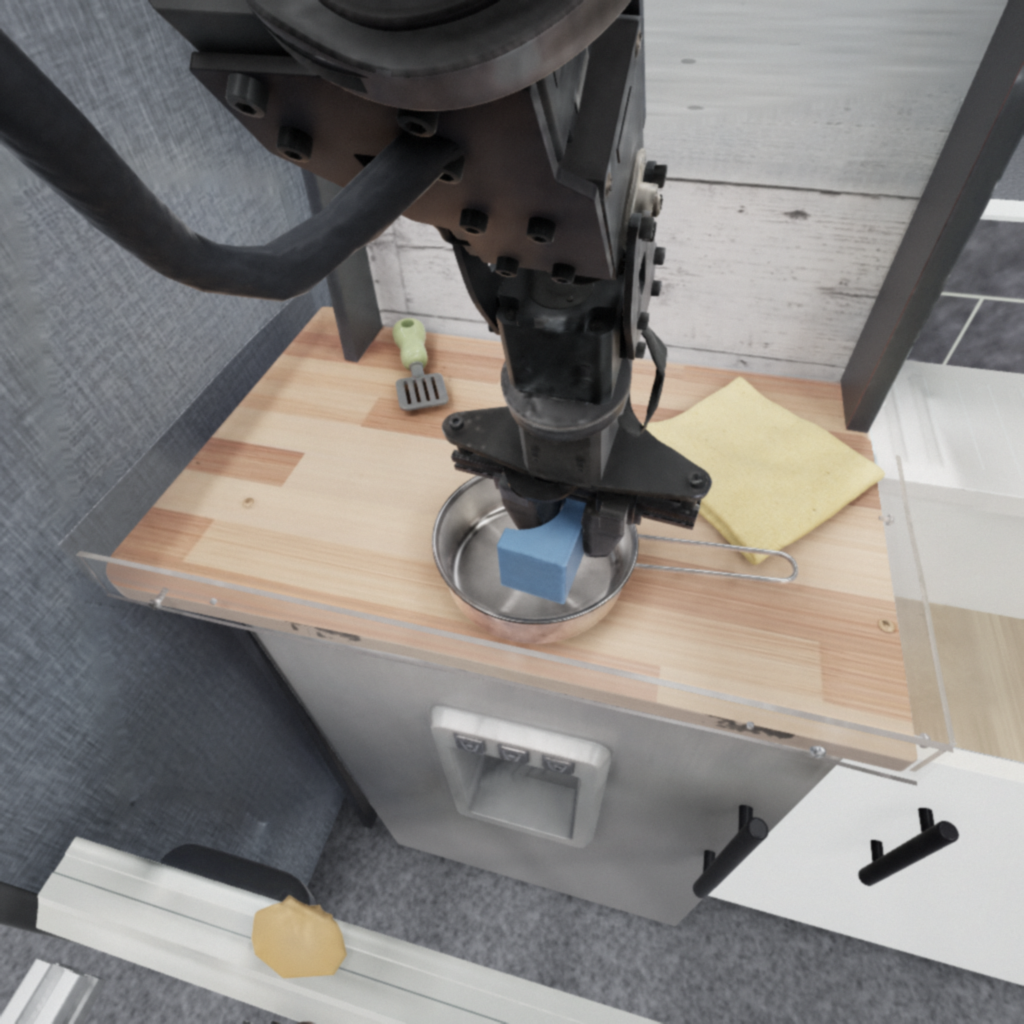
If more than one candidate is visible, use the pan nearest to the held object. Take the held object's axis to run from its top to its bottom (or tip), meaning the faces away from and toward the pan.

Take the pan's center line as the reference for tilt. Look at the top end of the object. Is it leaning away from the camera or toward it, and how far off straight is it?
Toward the camera, 2 degrees
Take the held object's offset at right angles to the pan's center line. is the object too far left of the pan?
no
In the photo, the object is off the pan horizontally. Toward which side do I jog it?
The left side
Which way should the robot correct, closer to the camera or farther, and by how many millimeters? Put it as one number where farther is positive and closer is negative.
+8.3 mm
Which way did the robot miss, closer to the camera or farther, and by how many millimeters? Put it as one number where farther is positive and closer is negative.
-8.3 mm
